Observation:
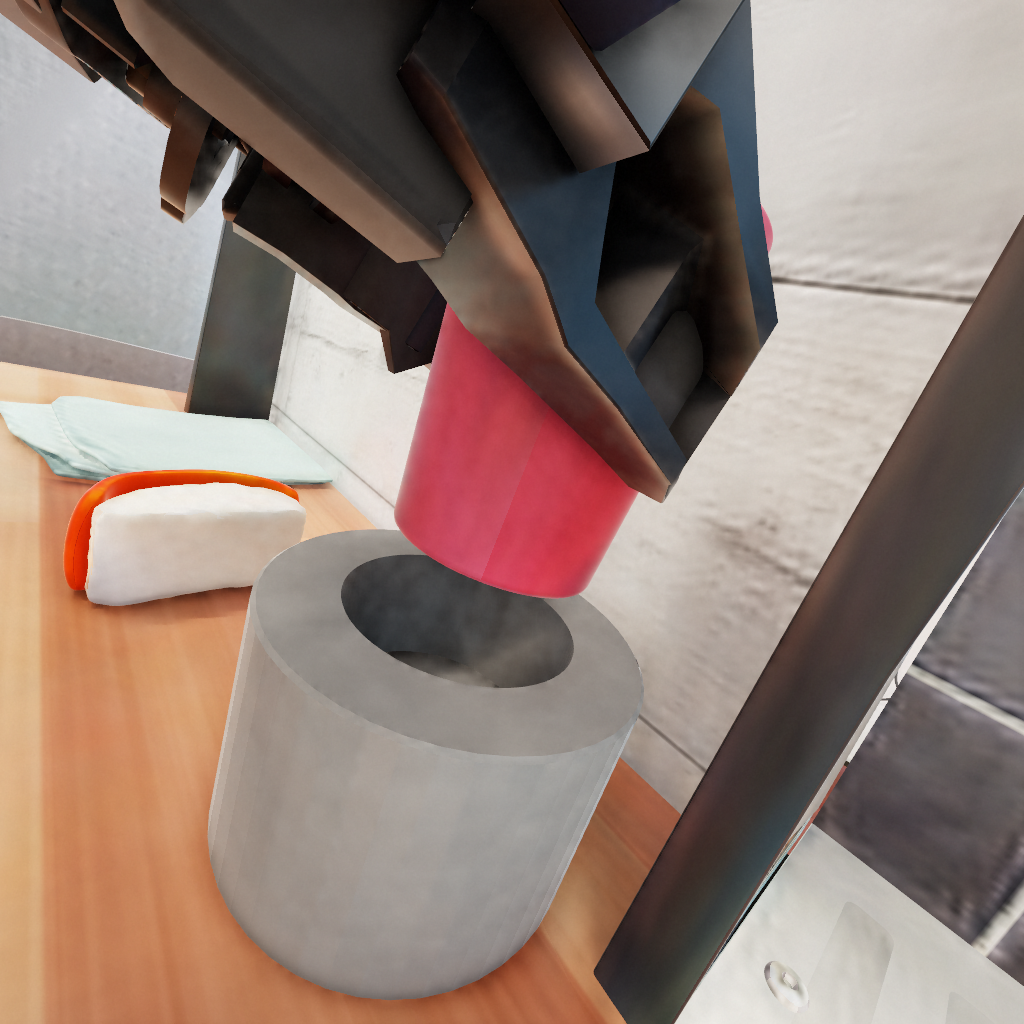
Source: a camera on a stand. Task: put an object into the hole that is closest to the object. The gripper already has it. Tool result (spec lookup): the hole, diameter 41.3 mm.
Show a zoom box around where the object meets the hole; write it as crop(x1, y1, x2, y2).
crop(190, 280, 730, 820)
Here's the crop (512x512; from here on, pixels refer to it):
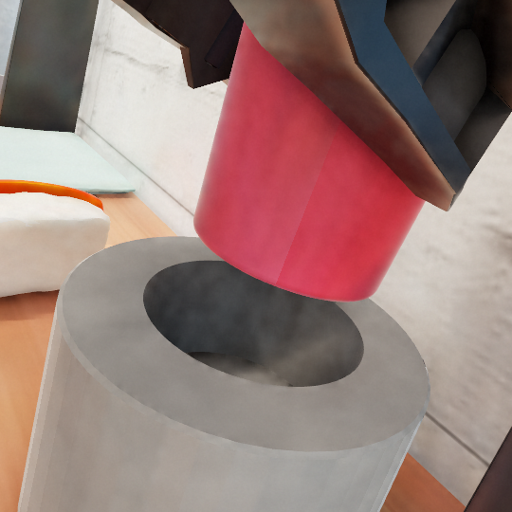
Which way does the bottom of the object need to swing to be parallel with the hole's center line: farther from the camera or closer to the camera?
farther
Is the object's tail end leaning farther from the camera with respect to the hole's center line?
yes
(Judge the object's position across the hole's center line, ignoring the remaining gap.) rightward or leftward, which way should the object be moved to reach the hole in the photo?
leftward
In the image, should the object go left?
Yes
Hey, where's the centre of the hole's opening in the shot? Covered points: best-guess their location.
(258, 311)
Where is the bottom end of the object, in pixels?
(285, 254)
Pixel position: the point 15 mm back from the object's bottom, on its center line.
(316, 175)
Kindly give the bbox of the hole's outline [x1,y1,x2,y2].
[143, 260, 363, 386]
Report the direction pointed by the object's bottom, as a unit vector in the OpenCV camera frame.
[-0.36, 0.91, 0.22]
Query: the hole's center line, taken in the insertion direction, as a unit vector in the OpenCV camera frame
[-0.31, 0.91, 0.27]
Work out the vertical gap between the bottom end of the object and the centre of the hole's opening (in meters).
0.0128
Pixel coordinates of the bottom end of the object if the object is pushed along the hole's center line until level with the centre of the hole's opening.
(264, 317)
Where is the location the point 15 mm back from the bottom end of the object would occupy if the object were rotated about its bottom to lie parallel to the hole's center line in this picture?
(311, 174)
